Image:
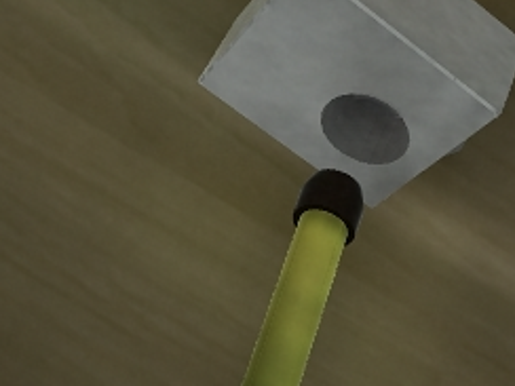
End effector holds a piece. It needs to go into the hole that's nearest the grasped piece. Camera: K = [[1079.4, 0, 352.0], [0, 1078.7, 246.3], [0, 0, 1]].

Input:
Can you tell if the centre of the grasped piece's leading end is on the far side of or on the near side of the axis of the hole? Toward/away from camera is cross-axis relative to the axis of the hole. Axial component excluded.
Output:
Near side

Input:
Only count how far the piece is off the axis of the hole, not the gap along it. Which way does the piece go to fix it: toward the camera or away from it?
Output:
Away from the camera, 3.3 mm.

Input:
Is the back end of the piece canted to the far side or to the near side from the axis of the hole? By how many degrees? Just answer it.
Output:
Far side, 3°

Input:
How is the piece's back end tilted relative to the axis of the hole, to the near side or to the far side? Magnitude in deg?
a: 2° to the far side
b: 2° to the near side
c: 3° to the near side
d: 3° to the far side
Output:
d
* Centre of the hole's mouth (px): [364, 129]
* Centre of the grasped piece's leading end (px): [337, 187]
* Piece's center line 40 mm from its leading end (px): [254, 374]
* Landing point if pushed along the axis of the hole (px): [368, 118]
